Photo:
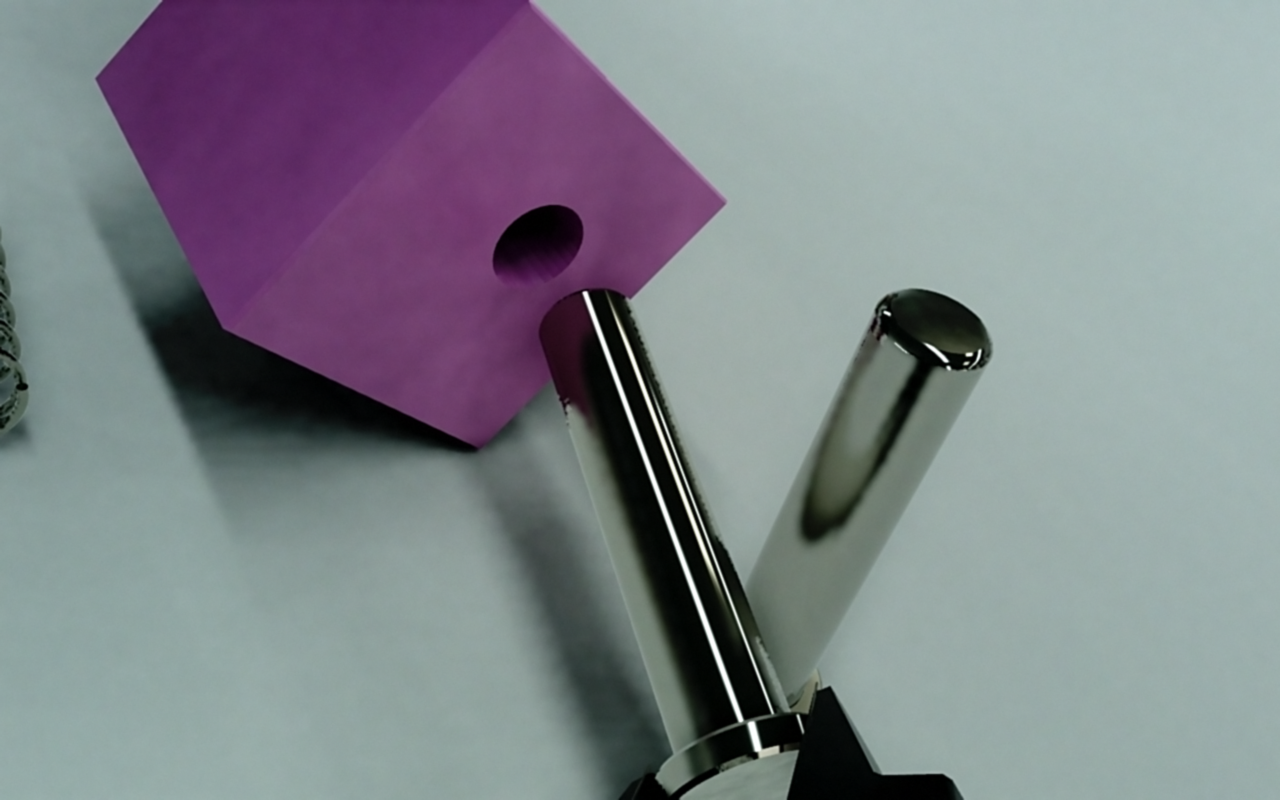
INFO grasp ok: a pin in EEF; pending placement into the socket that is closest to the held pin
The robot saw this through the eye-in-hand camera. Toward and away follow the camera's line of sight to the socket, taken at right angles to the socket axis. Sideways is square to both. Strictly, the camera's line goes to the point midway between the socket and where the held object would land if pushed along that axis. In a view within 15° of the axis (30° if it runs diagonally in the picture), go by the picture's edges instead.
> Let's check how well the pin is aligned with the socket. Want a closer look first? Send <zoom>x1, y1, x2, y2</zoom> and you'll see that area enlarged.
<zoom>400, 120, 1020, 740</zoom>
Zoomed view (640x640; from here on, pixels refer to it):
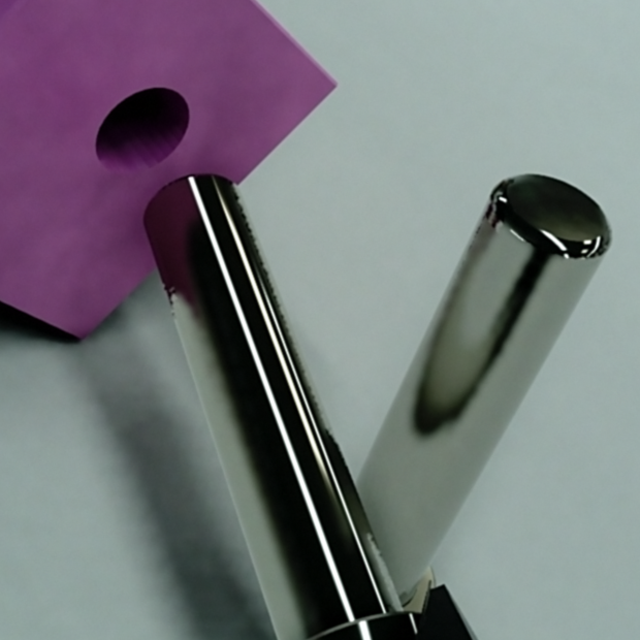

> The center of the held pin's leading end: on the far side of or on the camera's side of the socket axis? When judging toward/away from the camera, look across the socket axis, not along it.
far side
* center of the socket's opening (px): x=143, y=131
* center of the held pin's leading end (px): x=190, y=203
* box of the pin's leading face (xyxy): [140, 167, 239, 236]
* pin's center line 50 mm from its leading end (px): x=332, y=603
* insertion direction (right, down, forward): [-0.51, -0.65, 0.56]
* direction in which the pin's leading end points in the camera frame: [-0.29, -0.78, 0.56]
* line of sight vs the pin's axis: 51 degrees
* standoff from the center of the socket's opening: 11 mm
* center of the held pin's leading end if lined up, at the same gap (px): x=188, y=188
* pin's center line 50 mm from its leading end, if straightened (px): x=451, y=536
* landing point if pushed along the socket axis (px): x=146, y=146
